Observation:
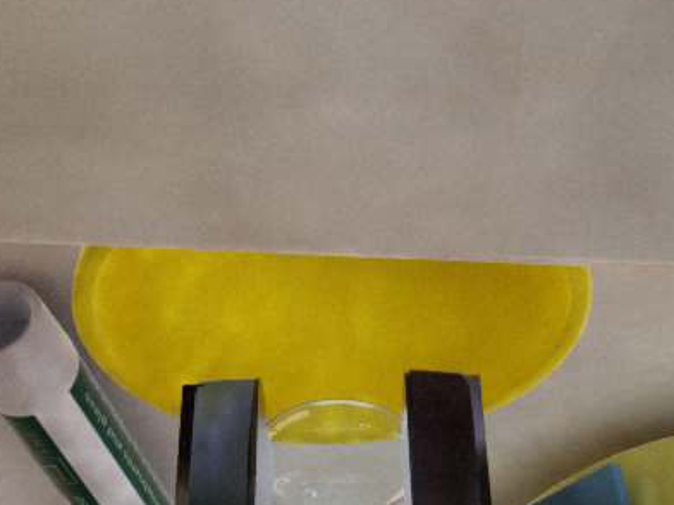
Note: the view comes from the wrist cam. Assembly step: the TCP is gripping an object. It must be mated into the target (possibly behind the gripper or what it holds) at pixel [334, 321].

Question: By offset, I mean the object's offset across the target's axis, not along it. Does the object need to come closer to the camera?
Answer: No.
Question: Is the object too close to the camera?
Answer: Yes.
